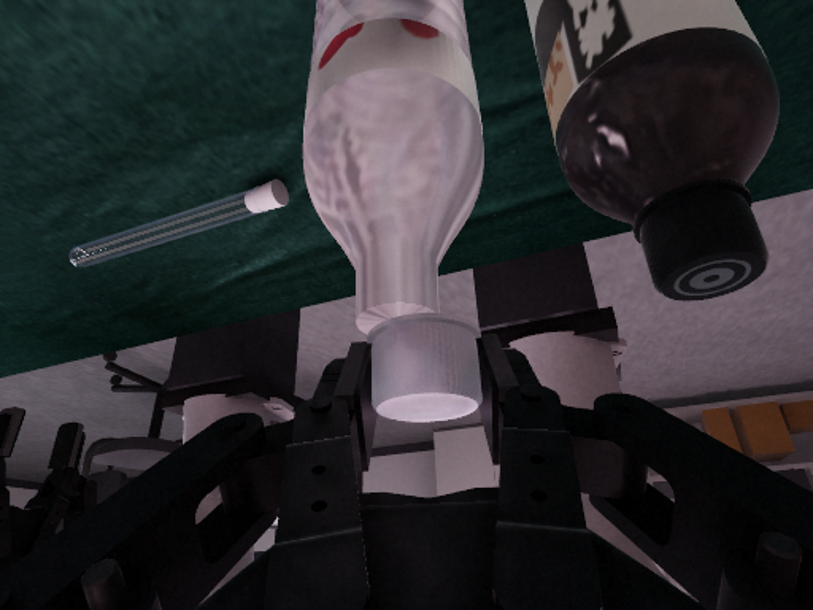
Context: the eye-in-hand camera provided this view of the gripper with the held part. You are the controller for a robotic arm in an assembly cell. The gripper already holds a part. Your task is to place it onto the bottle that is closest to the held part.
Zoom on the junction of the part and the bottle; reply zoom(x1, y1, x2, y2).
zoom(320, 220, 560, 460)
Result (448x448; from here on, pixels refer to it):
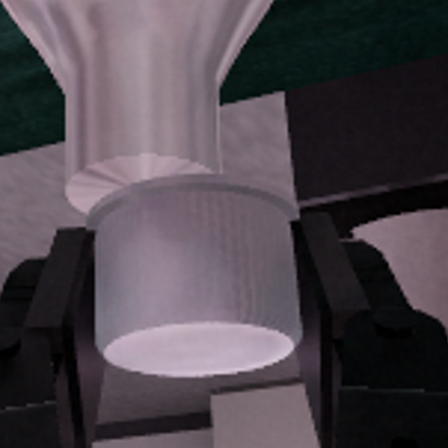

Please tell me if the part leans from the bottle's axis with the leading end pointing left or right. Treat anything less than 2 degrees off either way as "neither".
neither

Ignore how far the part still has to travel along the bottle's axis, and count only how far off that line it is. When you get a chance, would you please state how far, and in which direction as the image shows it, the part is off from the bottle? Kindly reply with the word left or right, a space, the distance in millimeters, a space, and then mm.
right 7.8 mm

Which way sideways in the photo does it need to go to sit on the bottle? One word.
left

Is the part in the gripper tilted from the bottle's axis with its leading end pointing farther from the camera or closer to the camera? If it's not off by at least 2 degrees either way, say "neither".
neither
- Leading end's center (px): (192, 220)
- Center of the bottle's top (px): (144, 192)
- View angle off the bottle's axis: 64 degrees
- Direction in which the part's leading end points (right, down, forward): [-0.03, -0.88, 0.46]
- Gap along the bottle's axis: 5.5 mm
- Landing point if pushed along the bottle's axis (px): (190, 190)
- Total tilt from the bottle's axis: 0 degrees
